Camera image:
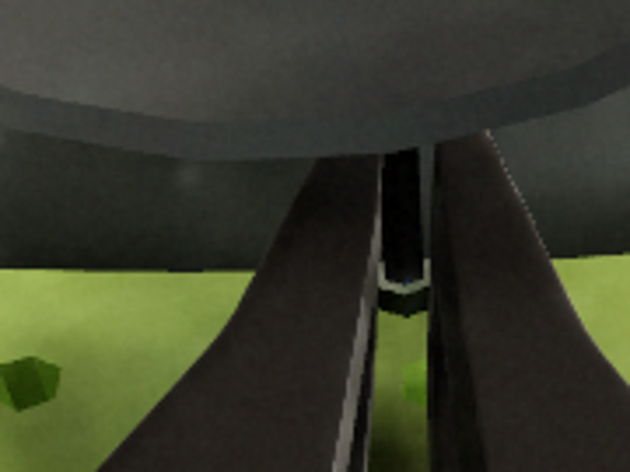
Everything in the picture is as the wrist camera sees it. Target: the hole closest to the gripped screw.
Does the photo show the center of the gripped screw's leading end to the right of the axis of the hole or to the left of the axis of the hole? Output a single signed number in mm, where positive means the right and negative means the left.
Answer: -2.6

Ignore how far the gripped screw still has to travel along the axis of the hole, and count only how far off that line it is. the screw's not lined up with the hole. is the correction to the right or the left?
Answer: to the right

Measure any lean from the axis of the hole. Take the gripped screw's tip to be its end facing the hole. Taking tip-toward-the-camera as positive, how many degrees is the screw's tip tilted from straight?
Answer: 13 degrees
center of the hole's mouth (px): (437, 383)
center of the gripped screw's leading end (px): (405, 300)
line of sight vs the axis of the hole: 38°

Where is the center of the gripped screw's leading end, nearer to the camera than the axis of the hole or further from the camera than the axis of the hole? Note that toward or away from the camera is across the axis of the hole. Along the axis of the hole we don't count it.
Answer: further

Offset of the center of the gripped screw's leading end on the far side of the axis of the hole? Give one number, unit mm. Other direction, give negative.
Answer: 2.3
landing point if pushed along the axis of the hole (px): (409, 365)
